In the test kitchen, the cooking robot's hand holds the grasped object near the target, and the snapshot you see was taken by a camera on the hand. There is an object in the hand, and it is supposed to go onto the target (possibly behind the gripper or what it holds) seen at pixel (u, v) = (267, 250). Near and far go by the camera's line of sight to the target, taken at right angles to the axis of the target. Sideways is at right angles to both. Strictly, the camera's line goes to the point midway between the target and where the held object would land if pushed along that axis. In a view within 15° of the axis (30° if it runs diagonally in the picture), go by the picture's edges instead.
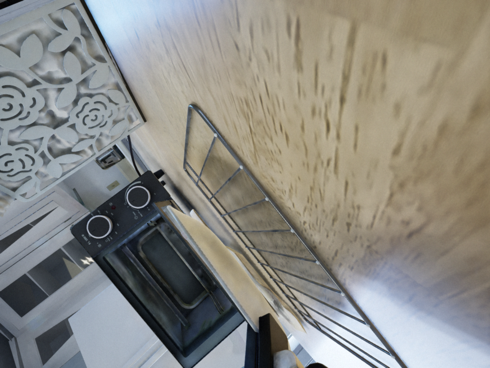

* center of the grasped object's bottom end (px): [243, 276]
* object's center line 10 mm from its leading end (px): [234, 283]
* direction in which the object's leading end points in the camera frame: [0.78, -0.57, 0.26]
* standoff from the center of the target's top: 31.5 mm
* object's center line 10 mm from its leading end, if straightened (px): [234, 284]
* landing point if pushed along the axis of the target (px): [270, 251]

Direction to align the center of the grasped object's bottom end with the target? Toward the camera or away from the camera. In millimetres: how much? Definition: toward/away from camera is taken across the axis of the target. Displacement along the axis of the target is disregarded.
Can't tell exactly from this view: somewhere between 4.0 mm toward and 16.0 mm away. A closer look or another angle would help.

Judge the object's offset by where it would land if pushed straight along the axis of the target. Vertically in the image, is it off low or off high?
Low

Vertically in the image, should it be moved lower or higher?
Higher

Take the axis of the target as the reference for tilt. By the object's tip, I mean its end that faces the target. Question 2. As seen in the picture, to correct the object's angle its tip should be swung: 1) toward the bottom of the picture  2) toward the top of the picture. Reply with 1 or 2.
2
